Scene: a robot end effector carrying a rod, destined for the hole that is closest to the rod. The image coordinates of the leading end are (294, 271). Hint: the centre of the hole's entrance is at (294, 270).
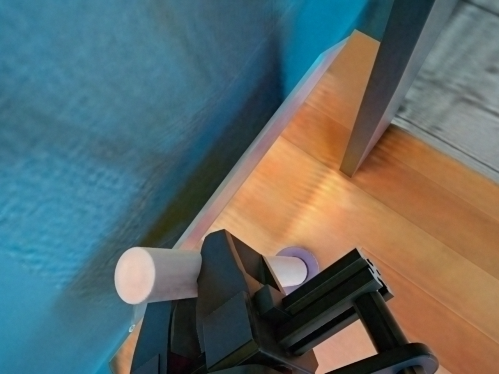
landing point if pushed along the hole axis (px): (294, 270)
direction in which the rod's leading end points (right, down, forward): [0.48, 0.19, 0.86]

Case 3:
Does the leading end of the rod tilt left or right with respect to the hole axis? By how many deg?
right, 18 degrees

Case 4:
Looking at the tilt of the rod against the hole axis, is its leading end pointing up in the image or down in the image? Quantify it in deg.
down, 1 degree
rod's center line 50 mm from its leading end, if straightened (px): (285, 275)

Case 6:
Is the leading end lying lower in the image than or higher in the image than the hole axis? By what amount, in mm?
higher, 0.1 mm
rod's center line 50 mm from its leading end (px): (250, 272)

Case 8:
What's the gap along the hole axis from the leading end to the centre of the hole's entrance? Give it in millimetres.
Can't tell exactly from nearly end-on: roughly 0 to 11 mm. A side view would settle it.
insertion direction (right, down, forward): [0.19, 0.19, 0.96]
